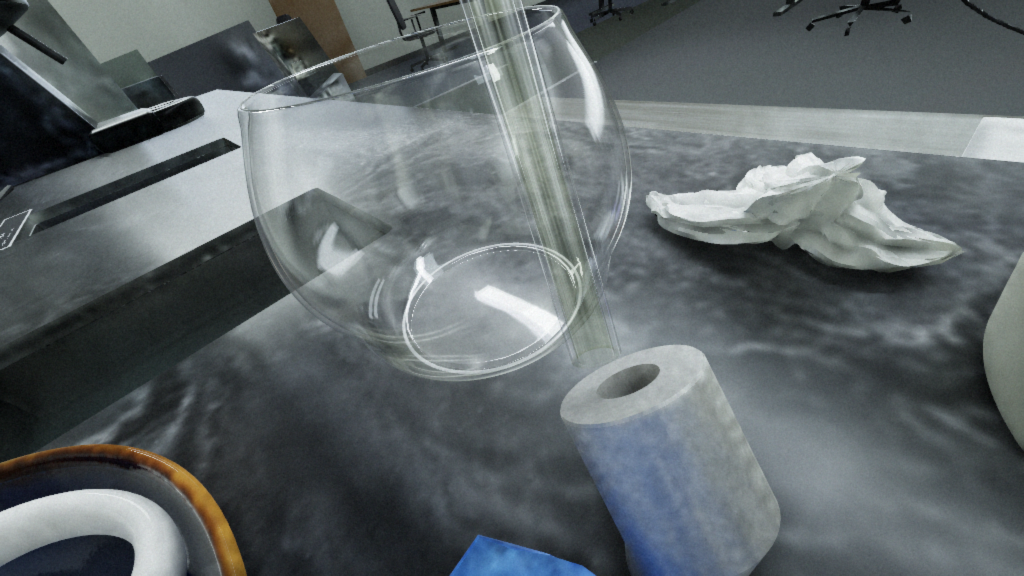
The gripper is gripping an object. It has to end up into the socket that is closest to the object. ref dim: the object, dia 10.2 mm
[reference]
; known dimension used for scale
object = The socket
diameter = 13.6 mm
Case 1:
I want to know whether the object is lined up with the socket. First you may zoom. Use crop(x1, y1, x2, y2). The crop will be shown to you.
crop(450, 230, 740, 520)
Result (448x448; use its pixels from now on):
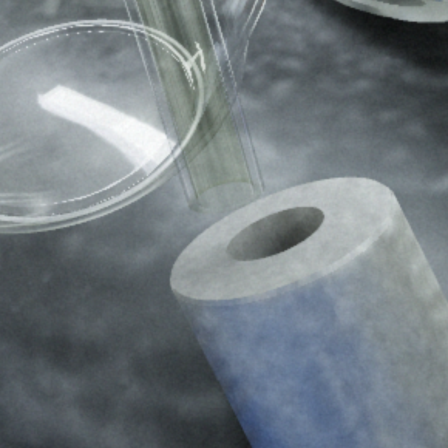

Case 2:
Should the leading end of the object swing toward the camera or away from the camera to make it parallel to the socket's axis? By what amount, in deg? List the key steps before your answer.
If it were straight, the object would be seen about 74° from end-on
It's seen about 66° from end-on
Its tail end leans 74 - 66 = 8° toward the camera, so its leading end points away from the camera
Answer: 8° toward

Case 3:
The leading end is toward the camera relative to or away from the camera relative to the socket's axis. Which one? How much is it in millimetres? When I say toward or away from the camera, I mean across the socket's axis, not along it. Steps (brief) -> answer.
Leading end at (225, 196), socket at (273, 232)
Gap along the axis ≈ 7.3 mm
Pushed straight in, it lands at (250, 245)
Its miss has a component of 2.8 px toward the camera
Scale that way ≈ 2.89 px/mm
Offset = 2.8 / 2.89 = 1.0 mm
Answer: 1.0 mm toward

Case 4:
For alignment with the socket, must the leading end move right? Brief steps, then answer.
Leading end at (225, 196), socket at (273, 232)
Gap along the axis ≈ 7.3 mm
Pushed straight in, it lands at (250, 245)
Its miss has a component of 26.6 px left
Scale that way ≈ 7.71 px/mm
Offset = 26.6 / 7.71 = 3.5 mm
Answer: Yes

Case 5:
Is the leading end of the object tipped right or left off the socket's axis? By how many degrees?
10° left

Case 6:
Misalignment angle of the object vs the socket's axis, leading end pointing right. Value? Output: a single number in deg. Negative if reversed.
-10

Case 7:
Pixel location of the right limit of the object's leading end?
(264, 185)

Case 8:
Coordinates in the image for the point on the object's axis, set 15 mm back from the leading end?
(194, 88)

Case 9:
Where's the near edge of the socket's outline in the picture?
(284, 251)

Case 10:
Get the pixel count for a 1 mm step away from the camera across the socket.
2.9

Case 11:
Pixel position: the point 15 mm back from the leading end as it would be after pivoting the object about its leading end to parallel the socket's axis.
(174, 93)
